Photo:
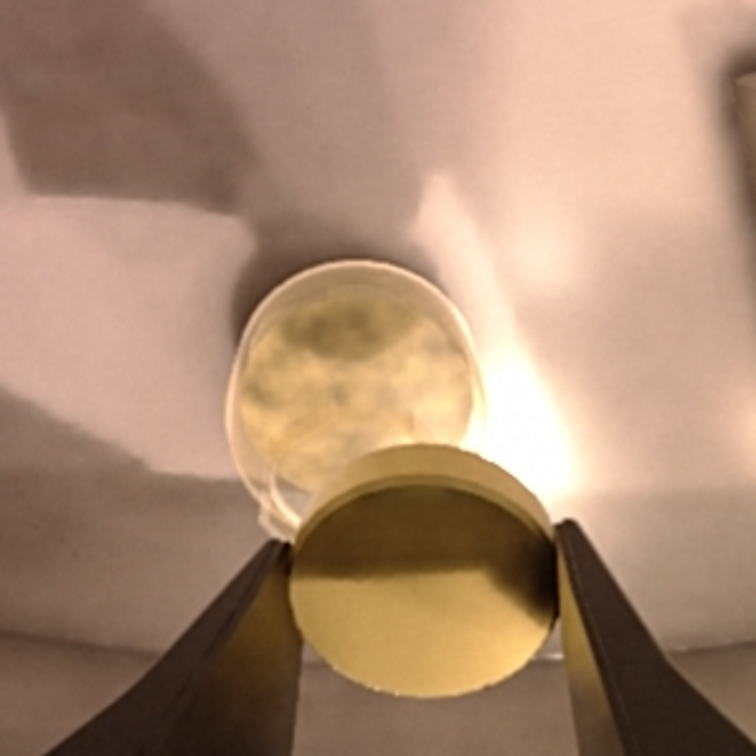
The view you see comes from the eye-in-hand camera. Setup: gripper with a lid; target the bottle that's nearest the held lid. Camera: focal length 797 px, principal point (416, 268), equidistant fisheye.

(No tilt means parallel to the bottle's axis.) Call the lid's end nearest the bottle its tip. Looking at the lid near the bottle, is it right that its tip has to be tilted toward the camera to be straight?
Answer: Yes

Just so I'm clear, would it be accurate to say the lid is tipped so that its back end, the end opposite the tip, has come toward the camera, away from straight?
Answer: Yes

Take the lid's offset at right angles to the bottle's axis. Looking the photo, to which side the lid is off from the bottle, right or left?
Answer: Right

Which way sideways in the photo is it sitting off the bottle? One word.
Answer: right

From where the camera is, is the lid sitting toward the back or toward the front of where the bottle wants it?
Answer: back

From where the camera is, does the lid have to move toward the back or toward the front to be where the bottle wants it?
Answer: front

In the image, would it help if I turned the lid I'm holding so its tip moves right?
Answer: No

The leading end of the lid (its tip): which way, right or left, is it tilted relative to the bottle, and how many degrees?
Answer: Right, 6°

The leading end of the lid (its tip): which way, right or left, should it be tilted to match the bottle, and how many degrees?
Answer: Left, 6°
